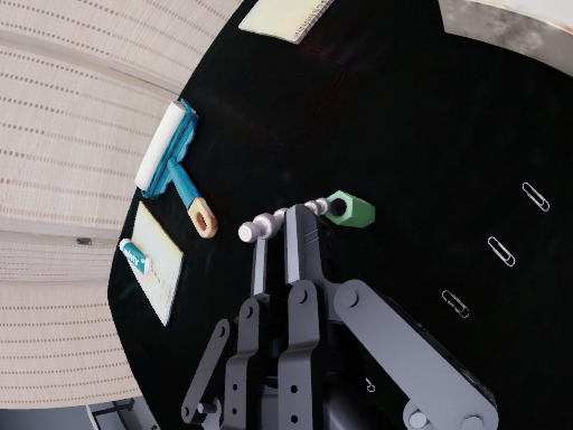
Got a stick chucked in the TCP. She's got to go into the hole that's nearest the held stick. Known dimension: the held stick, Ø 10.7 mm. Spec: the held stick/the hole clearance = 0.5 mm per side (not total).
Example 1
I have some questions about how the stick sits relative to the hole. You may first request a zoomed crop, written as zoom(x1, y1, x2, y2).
zoom(250, 140, 370, 260)
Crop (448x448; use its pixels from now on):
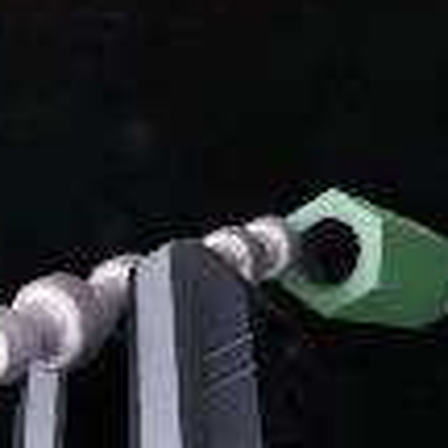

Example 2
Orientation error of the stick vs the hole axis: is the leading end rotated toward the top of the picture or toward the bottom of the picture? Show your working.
Leading end at (273, 246)
50 mm back along its center line: (126, 299)
If it were straight, that would be at (90, 203)
The difference has a component of 83.6 px toward the bottom of the picture
At about 7.96 px/mm, that's 83.6 / 7.96 = 10.5 mm
Its tail end leans asin(10.5 / 50) = 12° that way, so its leading end points toward the top of the picture
Final answer: up

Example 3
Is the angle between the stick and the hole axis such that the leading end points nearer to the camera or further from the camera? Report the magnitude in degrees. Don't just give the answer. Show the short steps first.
Leading end at (273, 246)
50 mm back along its center line: (126, 299)
If it were straight, that would be at (90, 203)
The difference has a component of 49.0 px nearer to the camera
At about 6.22 px/mm, that's 49.0 / 6.22 = 7.9 mm
Its tail end leans asin(7.9 / 50) = 9° that way, so its leading end points further from the camera
Final answer: further, 9°

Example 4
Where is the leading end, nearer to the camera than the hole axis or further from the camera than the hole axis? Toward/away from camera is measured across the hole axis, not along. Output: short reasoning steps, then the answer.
Leading end at (273, 246), hole at (328, 251)
Gap along the axis ≈ 3.5 mm
Pushed straight in, it lands at (282, 249)
Its miss has a component of 45.9 px further from the camera
Scale that way ≈ 5.16 px/mm
Offset = 45.9 / 5.16 = 8.9 mm
Final answer: further
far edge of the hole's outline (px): (299, 244)
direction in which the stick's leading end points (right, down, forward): [0.49, -0.16, 0.85]
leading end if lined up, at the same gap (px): (320, 249)
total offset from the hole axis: 9.0 mm
